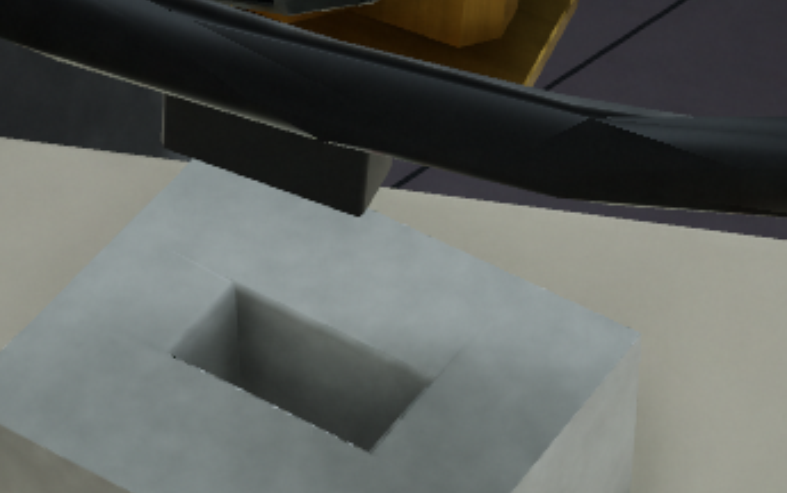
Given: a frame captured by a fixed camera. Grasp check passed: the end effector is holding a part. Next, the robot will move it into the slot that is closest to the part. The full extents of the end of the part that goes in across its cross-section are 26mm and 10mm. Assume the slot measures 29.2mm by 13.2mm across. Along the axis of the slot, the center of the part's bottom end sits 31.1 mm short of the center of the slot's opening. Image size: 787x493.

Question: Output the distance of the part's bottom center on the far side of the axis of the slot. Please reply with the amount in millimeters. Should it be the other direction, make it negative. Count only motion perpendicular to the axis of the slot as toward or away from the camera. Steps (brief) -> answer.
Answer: Bottom at [275, 160], slot at [300, 365]
Gap along the axis ≈ 31.1 mm
Pushed straight in, it lands at [284, 339]
Its miss has a component of 26.3 px to the far side
Scale that way ≈ 5.89 px/mm
Offset = 26.3 / 5.89 = 4.5 mm
So: 4.5
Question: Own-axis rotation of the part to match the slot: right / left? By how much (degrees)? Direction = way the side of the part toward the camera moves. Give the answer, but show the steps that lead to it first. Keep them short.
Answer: Across its bottom, its midline runs from [175, 124] to [377, 196]
Matched to the slot, that would run from [186, 112] to [367, 209]
So it's rolled about 11° right
So: Left, 11°
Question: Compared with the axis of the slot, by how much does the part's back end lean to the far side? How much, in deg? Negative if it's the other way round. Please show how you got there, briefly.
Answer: Bottom at [275, 160]
10 mm back along its center line: [279, 100]
If it were straight, that would be at [272, 97]
The difference has a component of 2.9 px to the near side
At about 5.89 px/mm, that's 2.9 / 5.89 = 0.5 mm
Its back end leans asin(0.5 / 10) = 3° that way, so its bottom points to the far side
So: -3
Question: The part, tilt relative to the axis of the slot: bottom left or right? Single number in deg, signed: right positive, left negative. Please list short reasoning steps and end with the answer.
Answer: Bottom at [275, 160]
10 mm back along its center line: [279, 100]
If it were straight, that would be at [272, 97]
The difference has a component of 6.7 px right
At about 8.66 px/mm, that's 6.7 / 8.66 = 0.8 mm
Its back end leans asin(0.8 / 10) = 5° that way, so its bottom points left
So: -5
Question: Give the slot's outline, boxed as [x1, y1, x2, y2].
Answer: [168, 284, 432, 450]
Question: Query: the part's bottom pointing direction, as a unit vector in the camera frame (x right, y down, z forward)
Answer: [-0.08, 0.64, 0.77]
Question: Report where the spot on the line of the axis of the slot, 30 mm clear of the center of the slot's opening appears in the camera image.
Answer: [292, 192]
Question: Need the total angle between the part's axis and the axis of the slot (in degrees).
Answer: 5°
